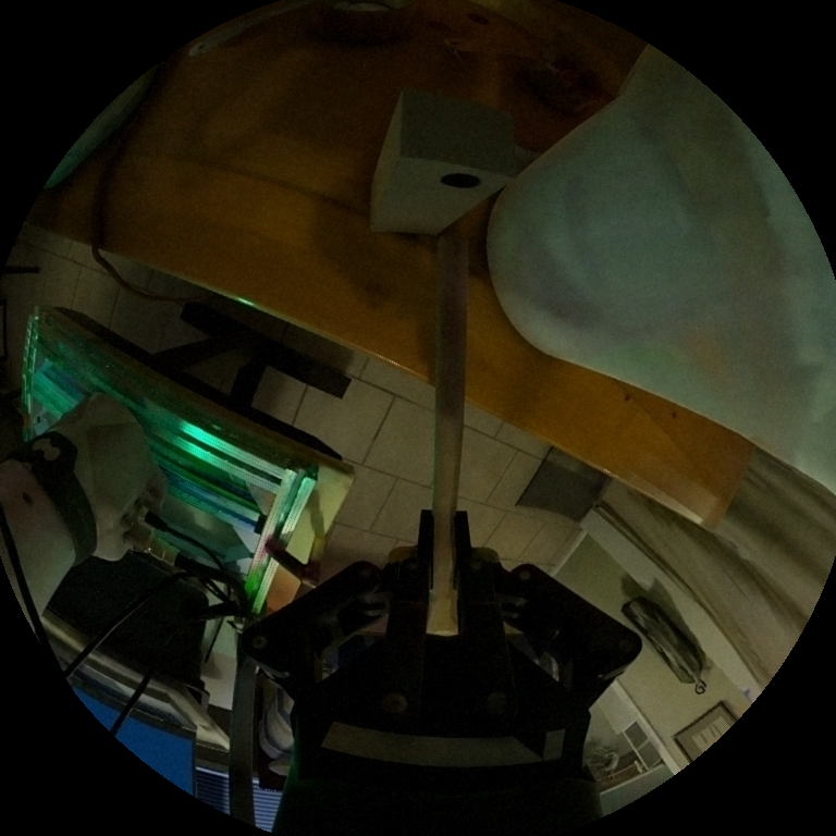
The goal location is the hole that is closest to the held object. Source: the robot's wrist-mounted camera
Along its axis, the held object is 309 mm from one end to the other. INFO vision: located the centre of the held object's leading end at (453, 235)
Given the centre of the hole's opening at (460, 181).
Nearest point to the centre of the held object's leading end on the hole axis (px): (460, 234)

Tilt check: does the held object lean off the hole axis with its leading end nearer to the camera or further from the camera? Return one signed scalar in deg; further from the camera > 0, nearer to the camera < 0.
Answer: 0

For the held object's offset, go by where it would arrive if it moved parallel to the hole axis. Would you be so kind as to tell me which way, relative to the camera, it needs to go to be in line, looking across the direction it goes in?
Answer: Toward the camera

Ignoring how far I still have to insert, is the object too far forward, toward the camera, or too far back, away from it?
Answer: It's too far back.
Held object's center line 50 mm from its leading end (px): (452, 358)
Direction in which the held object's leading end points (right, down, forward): [0.00, -0.95, -0.32]

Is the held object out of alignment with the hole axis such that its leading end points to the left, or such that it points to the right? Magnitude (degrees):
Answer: Left, 1°

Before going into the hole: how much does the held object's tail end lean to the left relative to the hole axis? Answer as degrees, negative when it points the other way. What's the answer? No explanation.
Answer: -1
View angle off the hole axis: 64°
